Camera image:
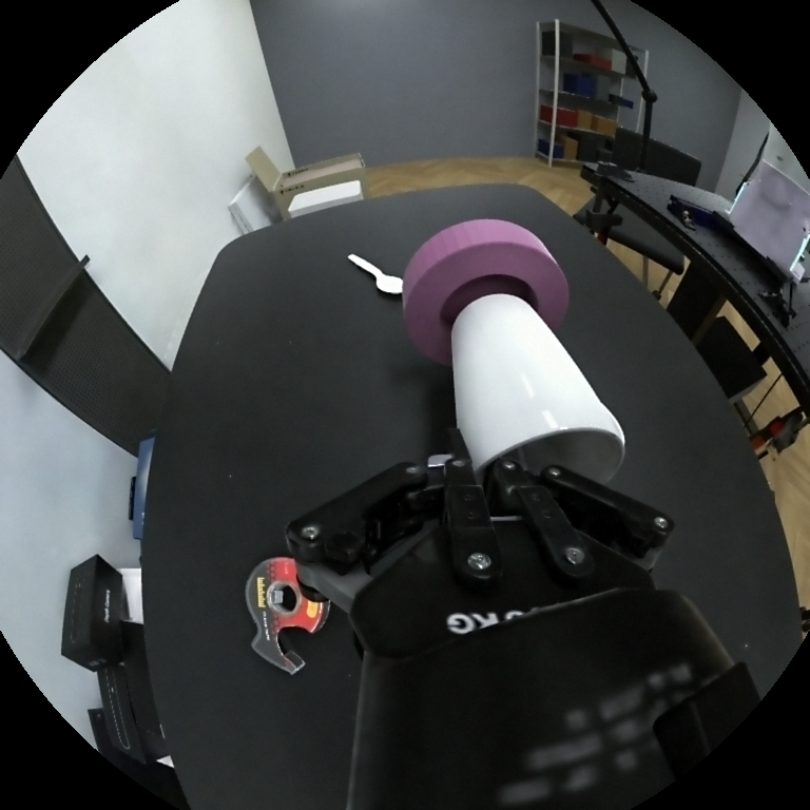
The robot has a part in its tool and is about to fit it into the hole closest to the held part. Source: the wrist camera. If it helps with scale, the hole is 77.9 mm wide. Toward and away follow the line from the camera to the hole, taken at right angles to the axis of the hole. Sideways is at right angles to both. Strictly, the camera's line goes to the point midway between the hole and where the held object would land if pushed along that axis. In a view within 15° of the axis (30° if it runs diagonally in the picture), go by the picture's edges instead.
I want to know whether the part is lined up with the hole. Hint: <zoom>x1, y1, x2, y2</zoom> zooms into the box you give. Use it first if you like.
<zoom>280, 210, 610, 540</zoom>
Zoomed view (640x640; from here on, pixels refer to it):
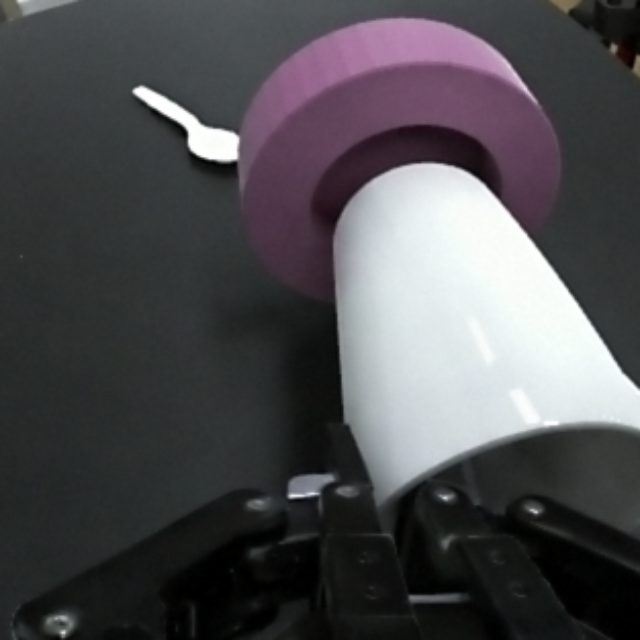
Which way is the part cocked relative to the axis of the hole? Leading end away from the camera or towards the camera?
away
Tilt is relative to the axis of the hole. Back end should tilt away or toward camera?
away
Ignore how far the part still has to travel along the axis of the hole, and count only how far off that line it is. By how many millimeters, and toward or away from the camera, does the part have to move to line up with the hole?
10.3 mm toward the camera.
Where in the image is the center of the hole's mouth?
(408, 206)
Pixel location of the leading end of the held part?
(418, 239)
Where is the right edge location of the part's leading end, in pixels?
(499, 211)
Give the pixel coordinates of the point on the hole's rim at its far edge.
(429, 265)
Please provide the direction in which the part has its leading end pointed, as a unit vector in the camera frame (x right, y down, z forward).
[-0.01, -0.72, 0.69]
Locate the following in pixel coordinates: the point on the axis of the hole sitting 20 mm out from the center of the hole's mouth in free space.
(421, 242)
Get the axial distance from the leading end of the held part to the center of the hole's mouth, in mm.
9.0 mm
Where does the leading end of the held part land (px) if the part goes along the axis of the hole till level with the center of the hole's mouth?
(413, 223)
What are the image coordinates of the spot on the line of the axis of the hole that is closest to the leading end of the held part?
(414, 222)
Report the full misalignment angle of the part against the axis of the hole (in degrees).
12°
